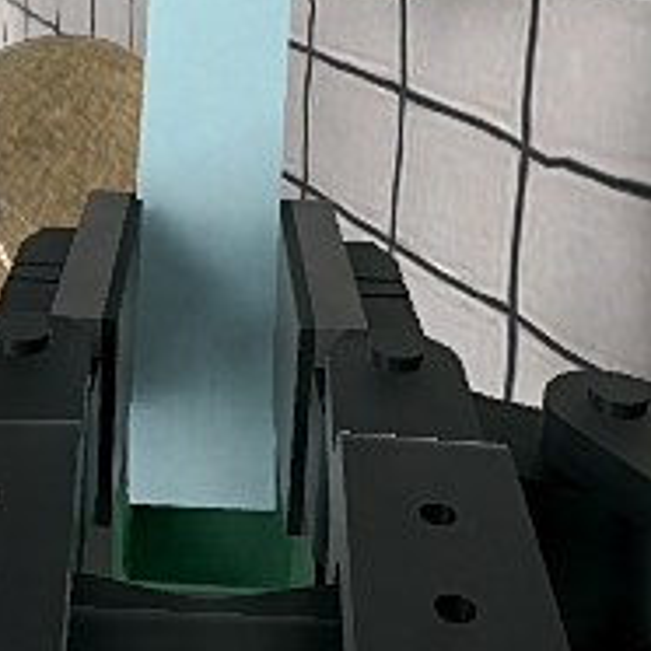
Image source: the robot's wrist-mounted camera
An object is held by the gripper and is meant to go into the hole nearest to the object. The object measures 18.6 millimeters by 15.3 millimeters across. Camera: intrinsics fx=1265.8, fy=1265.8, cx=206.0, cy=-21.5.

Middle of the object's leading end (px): [197, 480]
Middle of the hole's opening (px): [218, 530]
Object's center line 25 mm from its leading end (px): [208, 277]
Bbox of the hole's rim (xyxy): [116, 477, 320, 591]
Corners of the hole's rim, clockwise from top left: [127, 477], [306, 487], [320, 591], [116, 580]
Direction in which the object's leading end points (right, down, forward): [-0.05, 1.00, 0.00]
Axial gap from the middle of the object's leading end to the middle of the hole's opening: 10.3 mm
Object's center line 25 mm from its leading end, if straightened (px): [209, 290]
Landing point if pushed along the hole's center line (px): [193, 555]
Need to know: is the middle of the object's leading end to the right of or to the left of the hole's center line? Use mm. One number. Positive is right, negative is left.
-3.0
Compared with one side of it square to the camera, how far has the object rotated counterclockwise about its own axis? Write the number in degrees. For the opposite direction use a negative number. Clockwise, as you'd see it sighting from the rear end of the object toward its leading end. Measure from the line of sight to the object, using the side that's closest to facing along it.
2
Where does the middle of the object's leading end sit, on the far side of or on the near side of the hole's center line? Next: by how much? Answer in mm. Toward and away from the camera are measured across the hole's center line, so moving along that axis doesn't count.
Near side, 5.3 mm
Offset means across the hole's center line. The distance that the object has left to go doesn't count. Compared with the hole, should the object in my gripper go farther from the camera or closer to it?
It should go farther from the camera.
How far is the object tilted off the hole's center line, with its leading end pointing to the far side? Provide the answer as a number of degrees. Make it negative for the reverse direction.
-11
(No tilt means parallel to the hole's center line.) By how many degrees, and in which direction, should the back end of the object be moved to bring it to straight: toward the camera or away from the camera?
11°, toward the camera
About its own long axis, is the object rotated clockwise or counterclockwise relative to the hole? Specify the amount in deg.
0°
